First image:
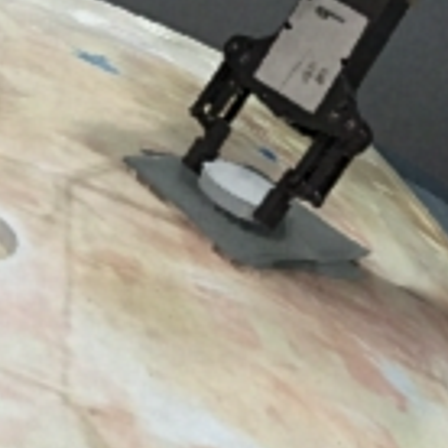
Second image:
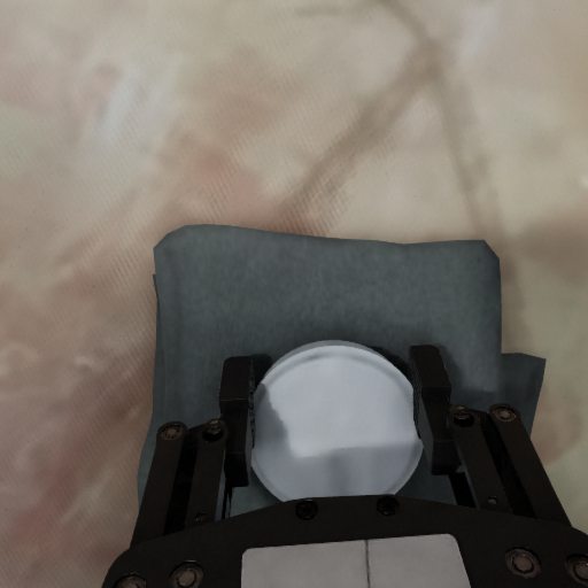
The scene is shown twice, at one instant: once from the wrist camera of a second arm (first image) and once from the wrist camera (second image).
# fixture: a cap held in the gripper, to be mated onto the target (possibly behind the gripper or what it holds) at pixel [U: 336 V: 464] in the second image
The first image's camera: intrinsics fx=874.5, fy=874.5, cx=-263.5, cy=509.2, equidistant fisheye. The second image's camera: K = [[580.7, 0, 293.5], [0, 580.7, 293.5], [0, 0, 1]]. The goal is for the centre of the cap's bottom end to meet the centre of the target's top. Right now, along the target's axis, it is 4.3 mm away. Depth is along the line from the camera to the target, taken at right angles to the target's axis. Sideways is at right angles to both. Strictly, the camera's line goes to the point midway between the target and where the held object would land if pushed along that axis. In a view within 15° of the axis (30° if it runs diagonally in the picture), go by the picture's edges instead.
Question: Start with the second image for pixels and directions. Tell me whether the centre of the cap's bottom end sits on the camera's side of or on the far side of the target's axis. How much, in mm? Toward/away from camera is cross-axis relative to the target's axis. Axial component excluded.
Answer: Camera's side, 17 mm
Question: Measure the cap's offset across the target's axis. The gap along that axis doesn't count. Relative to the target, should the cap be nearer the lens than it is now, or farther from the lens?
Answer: Farther
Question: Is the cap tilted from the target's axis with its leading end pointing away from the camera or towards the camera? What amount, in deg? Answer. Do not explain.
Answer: Away, 3 deg
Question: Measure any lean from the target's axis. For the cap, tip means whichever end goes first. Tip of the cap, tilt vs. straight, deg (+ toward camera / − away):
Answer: -3°
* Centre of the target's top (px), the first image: x=251, y=205
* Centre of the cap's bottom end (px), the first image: x=239, y=199
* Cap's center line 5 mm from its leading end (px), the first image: x=243, y=191
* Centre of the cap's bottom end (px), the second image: x=332, y=419
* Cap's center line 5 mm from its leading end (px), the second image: x=333, y=426
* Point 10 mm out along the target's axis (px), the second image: x=338, y=481
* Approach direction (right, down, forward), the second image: [0.00, -0.23, 0.97]
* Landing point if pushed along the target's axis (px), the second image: x=331, y=413
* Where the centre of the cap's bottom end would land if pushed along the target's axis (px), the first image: x=236, y=205
